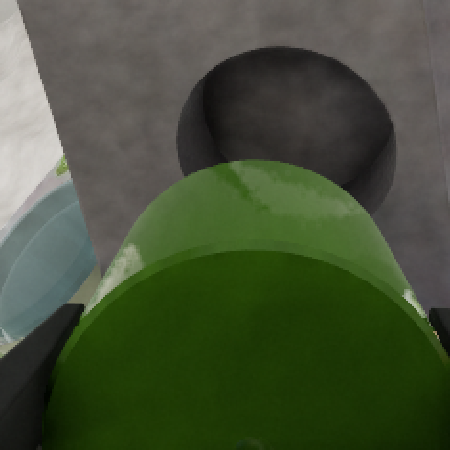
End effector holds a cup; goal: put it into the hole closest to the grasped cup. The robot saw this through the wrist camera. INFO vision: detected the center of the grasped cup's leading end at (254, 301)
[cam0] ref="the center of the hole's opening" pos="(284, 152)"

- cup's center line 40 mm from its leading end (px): (253, 429)
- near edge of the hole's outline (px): (311, 50)
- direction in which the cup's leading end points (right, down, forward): [0.00, -0.07, 1.00]

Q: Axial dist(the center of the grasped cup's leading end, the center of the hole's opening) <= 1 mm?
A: no
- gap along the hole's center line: 45.7 mm
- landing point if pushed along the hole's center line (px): (285, 179)
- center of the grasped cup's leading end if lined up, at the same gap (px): (252, 266)

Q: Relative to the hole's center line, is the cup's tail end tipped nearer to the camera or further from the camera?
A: nearer

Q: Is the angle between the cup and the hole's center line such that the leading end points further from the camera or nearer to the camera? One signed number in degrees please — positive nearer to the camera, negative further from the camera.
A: -17

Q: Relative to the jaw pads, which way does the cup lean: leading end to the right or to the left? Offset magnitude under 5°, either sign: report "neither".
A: neither

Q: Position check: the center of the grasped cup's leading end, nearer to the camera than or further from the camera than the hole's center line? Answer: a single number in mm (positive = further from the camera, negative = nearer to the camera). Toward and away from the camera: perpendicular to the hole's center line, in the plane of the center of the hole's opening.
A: +7.1

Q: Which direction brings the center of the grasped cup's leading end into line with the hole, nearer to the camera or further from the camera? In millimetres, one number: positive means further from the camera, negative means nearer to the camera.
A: -7.1

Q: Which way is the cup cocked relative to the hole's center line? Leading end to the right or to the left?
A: left

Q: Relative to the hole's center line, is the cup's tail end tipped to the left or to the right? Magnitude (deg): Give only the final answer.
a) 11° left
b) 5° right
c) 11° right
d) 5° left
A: b
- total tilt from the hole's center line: 18°
